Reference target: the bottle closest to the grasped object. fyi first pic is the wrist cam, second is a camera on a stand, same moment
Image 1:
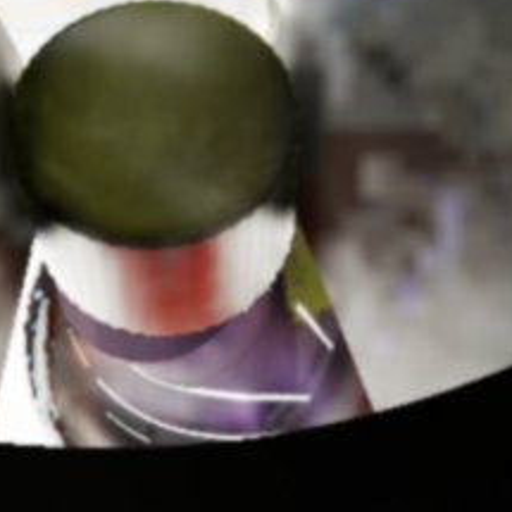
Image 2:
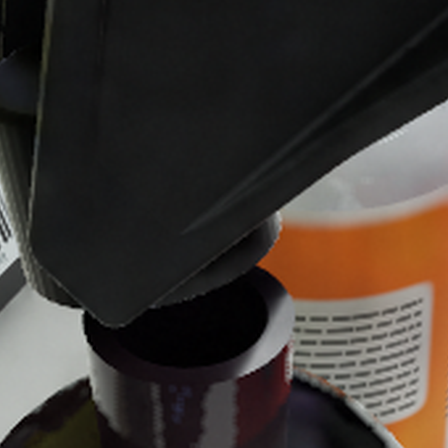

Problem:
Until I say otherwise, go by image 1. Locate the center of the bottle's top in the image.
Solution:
(150, 258)

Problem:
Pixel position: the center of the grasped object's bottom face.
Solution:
(164, 211)

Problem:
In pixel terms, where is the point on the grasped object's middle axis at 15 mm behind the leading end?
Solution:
(156, 137)

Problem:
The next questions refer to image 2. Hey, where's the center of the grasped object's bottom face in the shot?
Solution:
(153, 247)

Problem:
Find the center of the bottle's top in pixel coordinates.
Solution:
(189, 315)

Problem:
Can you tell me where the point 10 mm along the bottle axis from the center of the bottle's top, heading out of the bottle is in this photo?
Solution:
(185, 237)

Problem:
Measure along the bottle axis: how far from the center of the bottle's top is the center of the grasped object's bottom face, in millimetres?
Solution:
6.7 mm

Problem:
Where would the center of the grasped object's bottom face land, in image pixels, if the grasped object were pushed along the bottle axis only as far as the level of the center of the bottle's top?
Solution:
(157, 298)

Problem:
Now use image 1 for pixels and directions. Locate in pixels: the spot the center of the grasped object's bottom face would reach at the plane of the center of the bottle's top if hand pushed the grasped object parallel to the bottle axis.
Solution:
(179, 230)

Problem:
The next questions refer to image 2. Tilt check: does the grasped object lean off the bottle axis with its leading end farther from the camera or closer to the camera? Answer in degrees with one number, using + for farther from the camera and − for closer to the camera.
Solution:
-11

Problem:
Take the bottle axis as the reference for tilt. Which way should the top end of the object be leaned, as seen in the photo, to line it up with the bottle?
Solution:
Right

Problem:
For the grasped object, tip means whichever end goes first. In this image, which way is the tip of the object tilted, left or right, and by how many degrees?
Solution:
Right, 10 degrees

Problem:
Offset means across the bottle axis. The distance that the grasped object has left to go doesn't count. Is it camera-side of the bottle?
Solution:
No.
